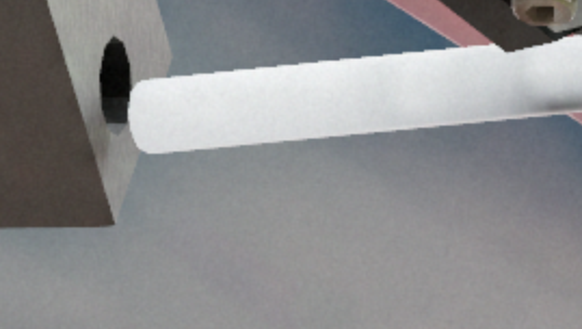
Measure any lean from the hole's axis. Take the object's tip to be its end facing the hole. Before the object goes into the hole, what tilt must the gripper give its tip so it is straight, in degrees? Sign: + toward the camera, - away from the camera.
+2.1°

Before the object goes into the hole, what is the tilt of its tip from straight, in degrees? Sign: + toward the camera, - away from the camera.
-2.1°

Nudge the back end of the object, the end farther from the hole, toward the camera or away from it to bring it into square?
Away from it

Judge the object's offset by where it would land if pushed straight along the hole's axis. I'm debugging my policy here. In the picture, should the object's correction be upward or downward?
Upward

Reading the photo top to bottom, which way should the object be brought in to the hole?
Toward the top

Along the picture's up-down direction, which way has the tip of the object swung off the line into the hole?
Downward

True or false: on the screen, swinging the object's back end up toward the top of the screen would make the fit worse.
True

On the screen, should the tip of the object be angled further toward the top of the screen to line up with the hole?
Yes

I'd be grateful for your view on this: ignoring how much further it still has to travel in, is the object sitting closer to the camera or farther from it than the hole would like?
closer

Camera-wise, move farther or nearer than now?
Farther
